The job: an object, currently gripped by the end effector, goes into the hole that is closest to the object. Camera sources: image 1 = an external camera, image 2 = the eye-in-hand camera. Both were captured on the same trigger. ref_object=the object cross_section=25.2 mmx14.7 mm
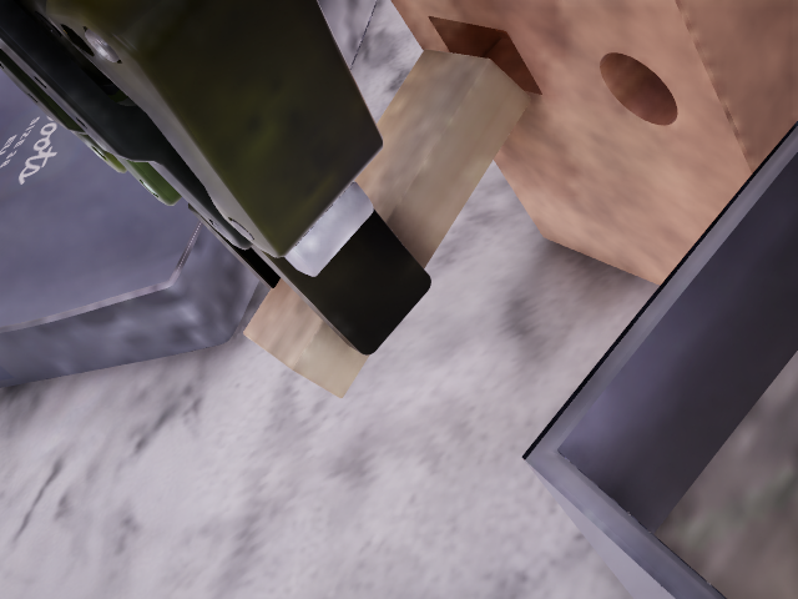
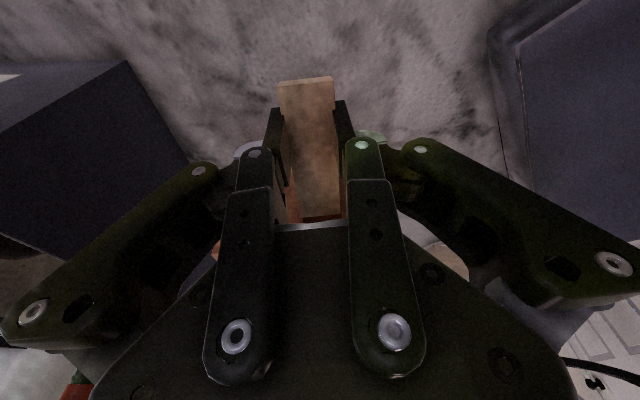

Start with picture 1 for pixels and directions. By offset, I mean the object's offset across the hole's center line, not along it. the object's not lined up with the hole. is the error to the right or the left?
to the right
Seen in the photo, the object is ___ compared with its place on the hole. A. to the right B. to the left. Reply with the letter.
A
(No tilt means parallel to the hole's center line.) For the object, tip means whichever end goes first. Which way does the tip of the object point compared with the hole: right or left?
Left
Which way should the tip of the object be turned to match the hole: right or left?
Right
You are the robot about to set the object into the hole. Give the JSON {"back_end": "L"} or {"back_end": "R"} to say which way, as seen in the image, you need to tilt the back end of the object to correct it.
{"back_end": "L"}
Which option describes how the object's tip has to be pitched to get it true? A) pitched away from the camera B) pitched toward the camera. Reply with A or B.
A
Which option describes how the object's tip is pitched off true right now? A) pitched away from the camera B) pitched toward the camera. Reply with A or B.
B
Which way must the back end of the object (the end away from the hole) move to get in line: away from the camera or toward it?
Toward it
